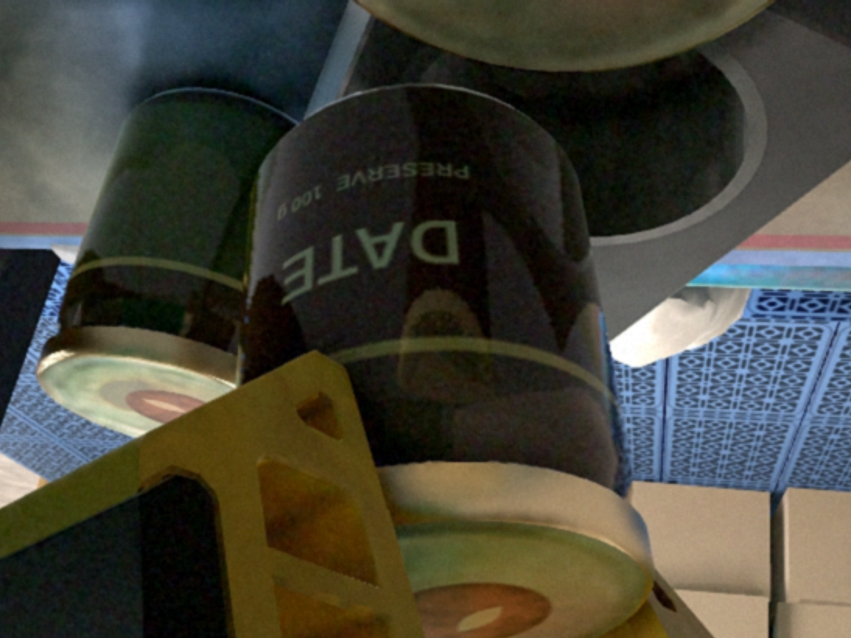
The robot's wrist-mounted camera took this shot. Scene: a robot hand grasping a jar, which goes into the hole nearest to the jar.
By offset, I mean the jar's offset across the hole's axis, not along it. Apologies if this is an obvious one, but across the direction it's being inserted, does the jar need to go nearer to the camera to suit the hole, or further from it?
nearer
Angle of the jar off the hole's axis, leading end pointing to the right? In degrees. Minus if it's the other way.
-11
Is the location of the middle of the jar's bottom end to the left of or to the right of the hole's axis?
Left
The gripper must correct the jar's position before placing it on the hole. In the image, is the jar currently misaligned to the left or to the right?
To the left
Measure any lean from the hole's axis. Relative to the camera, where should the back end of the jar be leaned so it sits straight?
Away from the camera
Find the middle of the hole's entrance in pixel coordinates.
x=574, y=143
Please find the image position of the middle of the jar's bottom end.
x=417, y=201
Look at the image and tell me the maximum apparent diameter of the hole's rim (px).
340 px
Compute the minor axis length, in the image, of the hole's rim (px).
220 px
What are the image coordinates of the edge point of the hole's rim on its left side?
x=407, y=119
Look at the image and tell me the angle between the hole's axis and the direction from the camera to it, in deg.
51°
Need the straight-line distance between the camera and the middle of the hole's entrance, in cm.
14.9 cm
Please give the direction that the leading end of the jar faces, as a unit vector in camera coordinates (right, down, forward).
[-0.08, -0.82, 0.56]
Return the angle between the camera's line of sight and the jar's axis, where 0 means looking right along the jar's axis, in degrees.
46°
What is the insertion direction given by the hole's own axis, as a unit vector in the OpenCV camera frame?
[0.12, -0.90, 0.42]
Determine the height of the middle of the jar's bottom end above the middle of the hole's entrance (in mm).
11.9 mm
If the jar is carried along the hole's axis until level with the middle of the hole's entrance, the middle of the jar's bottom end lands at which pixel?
x=428, y=138
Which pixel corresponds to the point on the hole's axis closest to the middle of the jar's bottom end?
x=568, y=208
